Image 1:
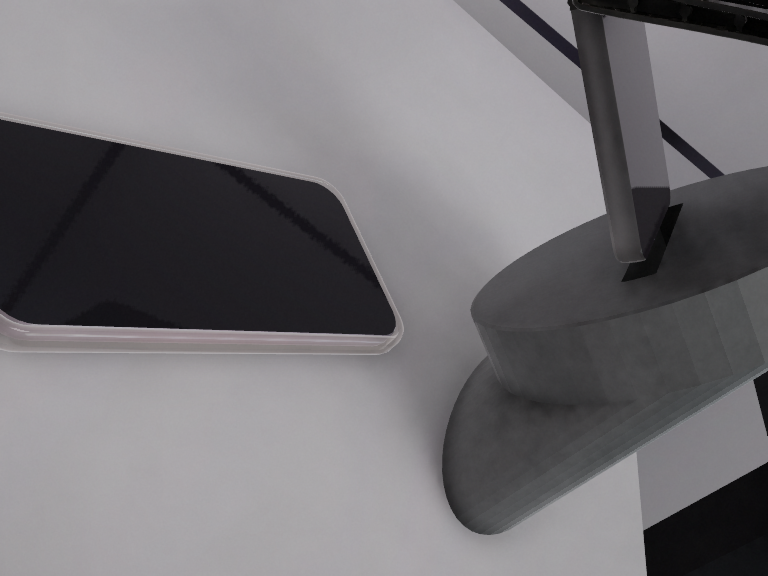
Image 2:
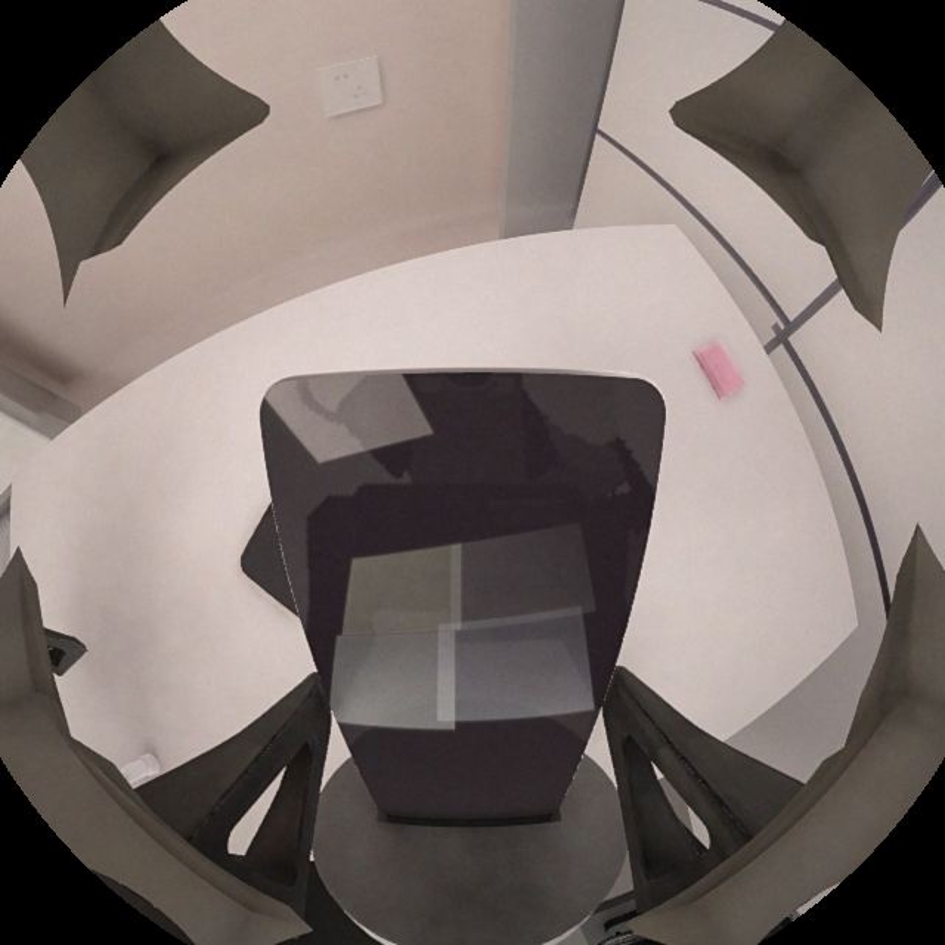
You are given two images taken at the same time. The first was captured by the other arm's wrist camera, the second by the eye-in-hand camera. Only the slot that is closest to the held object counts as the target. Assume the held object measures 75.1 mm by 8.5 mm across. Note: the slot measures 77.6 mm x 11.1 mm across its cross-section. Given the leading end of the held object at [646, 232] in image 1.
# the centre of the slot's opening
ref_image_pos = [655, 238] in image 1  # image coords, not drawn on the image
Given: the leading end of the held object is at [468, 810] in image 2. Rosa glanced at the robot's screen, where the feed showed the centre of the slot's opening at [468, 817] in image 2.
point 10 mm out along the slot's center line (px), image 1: [645, 211]
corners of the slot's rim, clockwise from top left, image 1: [654, 211], [683, 202], [656, 273], [620, 283]
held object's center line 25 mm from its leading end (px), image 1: [635, 161]
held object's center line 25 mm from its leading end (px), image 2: [468, 789]
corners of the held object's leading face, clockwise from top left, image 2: [388, 798], [549, 797], [551, 814], [385, 814]
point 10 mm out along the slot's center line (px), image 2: [468, 806]
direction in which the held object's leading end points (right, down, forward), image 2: [0.00, 0.95, 0.31]
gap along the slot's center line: 3 mm
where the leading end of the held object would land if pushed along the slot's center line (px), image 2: [468, 814]
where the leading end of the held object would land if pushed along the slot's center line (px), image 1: [649, 240]

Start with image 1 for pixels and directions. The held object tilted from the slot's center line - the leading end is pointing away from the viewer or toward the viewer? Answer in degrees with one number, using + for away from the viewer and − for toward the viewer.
2

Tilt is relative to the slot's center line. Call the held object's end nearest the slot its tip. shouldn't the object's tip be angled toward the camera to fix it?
yes

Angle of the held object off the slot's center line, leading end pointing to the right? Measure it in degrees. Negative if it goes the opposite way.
-10

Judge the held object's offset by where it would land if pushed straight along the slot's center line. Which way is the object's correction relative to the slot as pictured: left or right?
Right

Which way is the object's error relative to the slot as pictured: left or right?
Left
